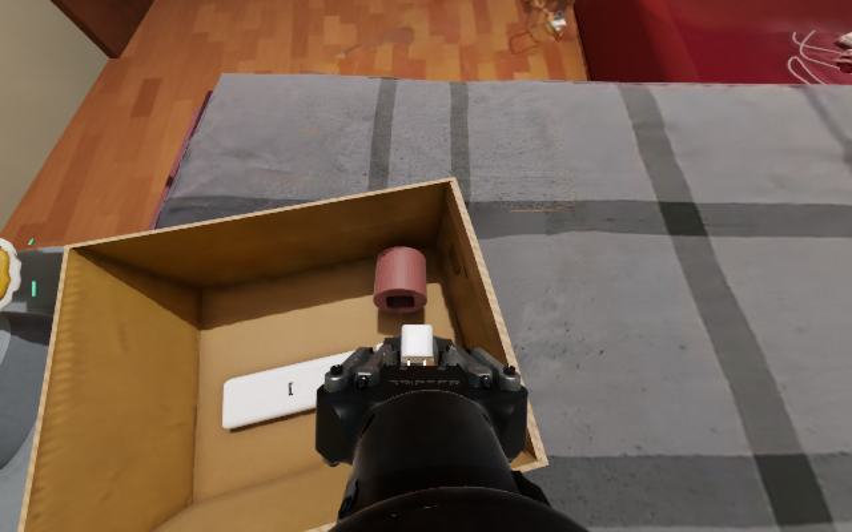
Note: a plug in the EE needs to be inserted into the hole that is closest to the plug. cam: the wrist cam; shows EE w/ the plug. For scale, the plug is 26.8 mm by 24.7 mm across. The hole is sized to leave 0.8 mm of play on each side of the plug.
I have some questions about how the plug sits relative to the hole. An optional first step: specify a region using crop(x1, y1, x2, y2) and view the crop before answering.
crop(330, 250, 470, 390)
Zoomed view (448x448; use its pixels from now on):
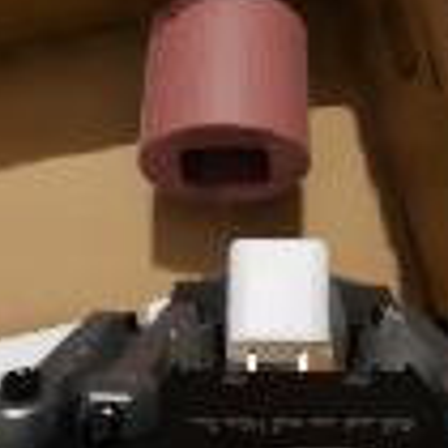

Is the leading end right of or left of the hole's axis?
Right

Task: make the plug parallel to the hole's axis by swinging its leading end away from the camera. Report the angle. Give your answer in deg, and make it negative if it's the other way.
1.9

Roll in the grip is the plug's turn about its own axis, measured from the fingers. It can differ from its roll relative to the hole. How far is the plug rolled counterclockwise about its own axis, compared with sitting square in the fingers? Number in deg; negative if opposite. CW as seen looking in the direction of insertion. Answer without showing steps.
-0.8

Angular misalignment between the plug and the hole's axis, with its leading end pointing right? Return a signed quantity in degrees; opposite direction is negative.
1.2

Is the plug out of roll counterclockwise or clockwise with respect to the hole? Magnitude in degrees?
4.2° clockwise

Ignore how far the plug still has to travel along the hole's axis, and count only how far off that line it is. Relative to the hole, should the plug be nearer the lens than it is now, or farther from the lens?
Farther

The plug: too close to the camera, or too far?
Too close

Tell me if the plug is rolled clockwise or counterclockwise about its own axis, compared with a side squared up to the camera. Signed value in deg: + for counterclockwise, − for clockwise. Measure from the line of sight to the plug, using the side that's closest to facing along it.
-2.8

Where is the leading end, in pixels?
x=277, y=251

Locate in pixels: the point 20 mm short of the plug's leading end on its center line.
x=276, y=323

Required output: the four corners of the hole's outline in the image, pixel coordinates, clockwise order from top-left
x=174, y=148, x=269, y=146, x=271, y=184, x=184, y=186

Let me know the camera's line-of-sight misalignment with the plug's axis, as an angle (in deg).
70.7

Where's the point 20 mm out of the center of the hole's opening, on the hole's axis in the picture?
x=224, y=227

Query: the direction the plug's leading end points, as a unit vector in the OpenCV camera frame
[-0.01, -0.84, 0.55]

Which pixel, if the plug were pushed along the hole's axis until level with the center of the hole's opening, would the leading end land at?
x=275, y=149

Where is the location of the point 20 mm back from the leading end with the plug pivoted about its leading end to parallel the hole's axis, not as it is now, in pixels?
x=278, y=322

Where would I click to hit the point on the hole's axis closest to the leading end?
x=223, y=266
